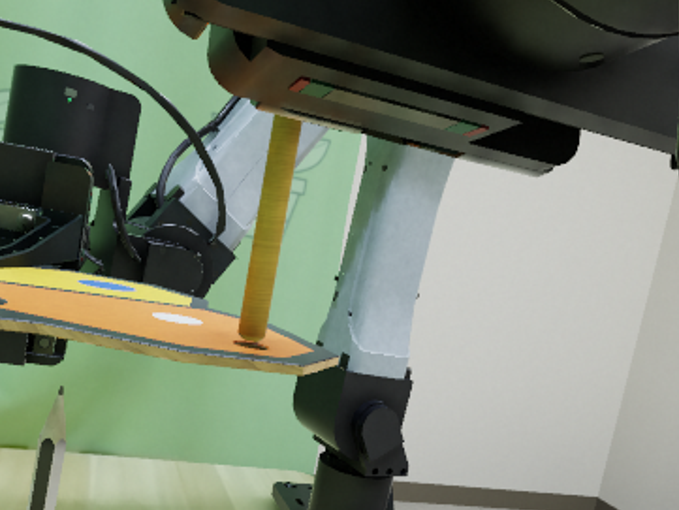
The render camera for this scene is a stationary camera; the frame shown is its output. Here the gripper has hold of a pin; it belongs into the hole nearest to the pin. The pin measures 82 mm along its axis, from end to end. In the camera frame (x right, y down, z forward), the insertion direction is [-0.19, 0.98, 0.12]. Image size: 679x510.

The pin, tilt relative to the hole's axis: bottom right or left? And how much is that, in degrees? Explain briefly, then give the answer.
Bottom at (250, 339)
50 mm back along its center line: (280, 162)
If it were straight, that would be at (283, 162)
The difference has a component of 2.4 px left
At about 3.65 px/mm, that's 2.4 / 3.65 = 0.7 mm
Its top leans asin(0.7 / 50) = 1° that way, so its bottom points right
So: right, 1°

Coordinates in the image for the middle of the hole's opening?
(251, 345)

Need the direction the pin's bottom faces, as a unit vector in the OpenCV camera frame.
[-0.17, 0.98, 0.12]

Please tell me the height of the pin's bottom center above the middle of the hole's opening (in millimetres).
1.3 mm

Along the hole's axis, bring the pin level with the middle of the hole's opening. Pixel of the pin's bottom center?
(249, 344)
